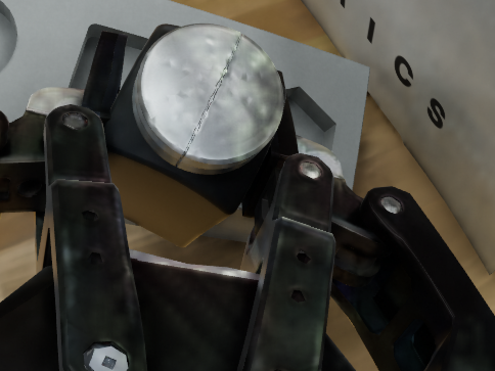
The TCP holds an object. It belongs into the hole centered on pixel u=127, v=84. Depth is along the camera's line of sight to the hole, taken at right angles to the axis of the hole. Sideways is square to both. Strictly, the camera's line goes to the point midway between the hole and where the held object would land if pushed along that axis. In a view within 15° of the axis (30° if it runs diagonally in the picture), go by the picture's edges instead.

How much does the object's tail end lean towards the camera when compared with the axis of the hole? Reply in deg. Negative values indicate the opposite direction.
-1
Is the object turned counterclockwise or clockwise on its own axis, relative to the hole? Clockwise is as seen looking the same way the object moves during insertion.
clockwise
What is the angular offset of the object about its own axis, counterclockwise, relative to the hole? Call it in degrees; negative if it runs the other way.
-11
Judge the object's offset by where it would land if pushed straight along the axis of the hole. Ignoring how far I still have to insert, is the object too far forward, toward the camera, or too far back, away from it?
It's too far forward.
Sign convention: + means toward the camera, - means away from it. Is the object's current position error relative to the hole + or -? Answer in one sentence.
The error is +.
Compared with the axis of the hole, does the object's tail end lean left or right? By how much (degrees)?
left, 1°
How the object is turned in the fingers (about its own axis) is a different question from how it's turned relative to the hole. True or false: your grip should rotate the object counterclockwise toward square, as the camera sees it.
True
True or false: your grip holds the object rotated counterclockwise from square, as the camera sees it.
False
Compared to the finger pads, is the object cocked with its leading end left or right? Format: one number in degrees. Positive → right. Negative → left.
0
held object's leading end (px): (157, 171)
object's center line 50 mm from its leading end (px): (191, 118)
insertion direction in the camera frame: [-0.10, 0.27, 0.96]
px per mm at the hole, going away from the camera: 2.9
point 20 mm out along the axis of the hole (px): (135, 60)
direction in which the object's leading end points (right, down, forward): [-0.09, 0.29, 0.95]
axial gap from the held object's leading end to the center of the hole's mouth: 0.0090 m
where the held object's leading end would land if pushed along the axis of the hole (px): (152, 178)
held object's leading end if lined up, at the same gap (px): (131, 74)
